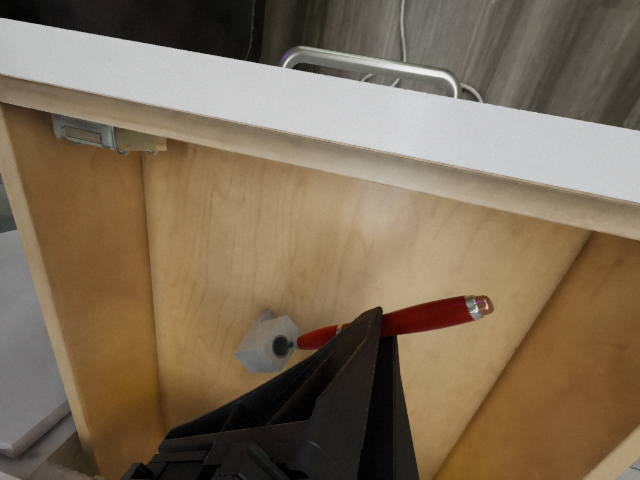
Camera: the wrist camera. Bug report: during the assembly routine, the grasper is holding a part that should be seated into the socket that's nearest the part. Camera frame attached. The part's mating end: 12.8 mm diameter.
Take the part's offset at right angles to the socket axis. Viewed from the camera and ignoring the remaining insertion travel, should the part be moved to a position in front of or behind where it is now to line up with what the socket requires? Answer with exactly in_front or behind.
in_front

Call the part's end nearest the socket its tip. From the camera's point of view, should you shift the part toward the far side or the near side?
The near side

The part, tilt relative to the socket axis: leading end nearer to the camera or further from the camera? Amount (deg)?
Nearer, 0.3°

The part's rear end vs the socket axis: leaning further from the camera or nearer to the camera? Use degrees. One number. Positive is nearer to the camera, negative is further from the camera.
-0.3

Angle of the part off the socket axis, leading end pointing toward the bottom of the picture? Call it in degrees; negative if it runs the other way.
1.6

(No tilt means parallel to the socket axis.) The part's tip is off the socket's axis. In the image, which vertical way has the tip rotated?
Down

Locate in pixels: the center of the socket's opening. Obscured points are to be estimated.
[280, 346]

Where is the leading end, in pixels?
[288, 345]

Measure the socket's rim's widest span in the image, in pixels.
20 px

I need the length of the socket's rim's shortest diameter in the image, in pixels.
15 px

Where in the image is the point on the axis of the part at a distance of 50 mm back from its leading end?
[339, 335]

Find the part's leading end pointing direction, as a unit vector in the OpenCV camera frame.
[-0.71, 0.38, 0.59]

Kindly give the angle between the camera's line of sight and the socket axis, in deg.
37.2°

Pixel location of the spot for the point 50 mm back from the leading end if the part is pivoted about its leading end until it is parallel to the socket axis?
[339, 337]

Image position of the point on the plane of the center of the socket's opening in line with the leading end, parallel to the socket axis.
[285, 345]

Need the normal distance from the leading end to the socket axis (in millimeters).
4.4 mm
